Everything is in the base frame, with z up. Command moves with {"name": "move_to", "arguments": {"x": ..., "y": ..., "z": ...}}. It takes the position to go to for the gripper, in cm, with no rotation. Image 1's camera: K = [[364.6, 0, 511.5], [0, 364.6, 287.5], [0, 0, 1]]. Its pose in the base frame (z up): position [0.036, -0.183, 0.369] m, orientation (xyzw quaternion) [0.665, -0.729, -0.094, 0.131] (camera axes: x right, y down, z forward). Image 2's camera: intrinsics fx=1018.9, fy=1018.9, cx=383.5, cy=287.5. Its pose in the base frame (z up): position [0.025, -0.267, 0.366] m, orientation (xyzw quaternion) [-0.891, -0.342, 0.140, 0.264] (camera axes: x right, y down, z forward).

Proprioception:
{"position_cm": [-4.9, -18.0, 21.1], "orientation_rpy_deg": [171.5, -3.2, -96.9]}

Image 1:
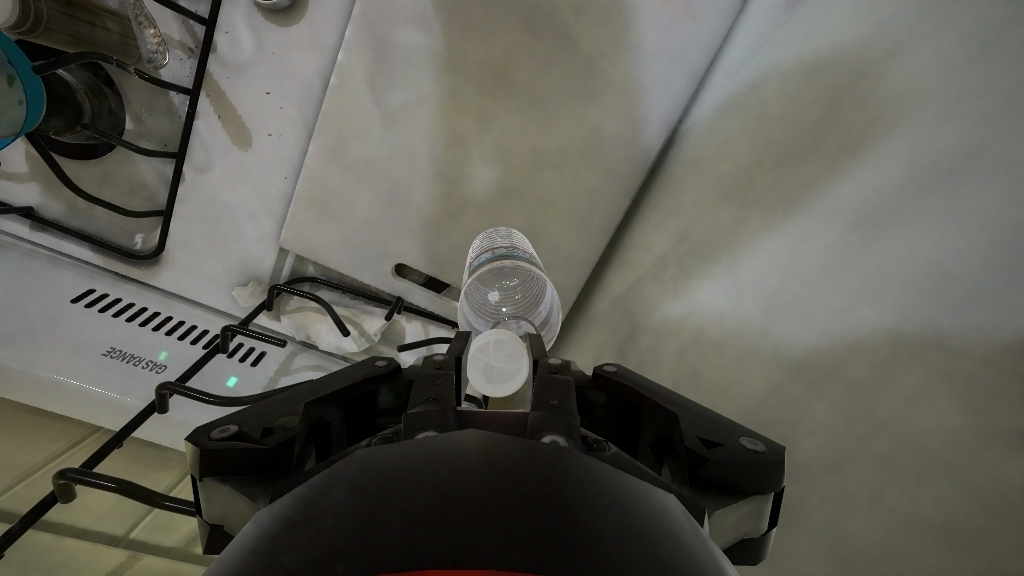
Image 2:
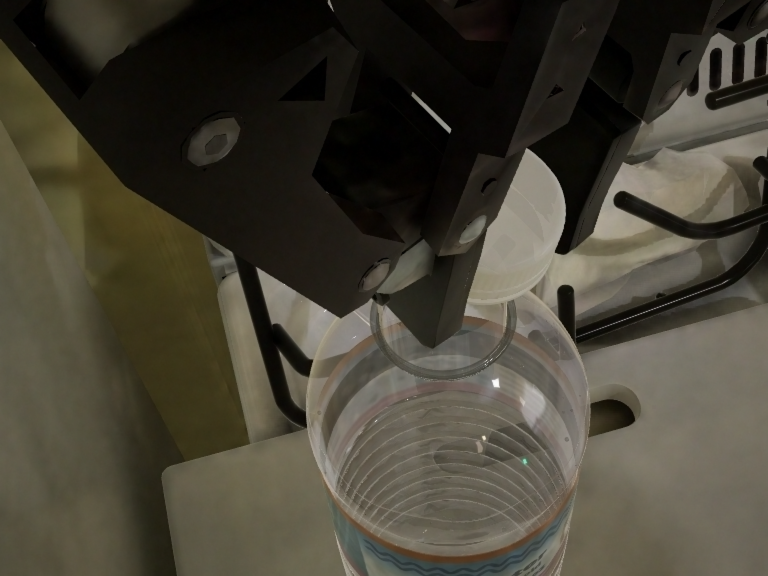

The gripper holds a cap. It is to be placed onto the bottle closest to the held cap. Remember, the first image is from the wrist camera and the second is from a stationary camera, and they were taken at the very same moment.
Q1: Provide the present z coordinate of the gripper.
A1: 21.1
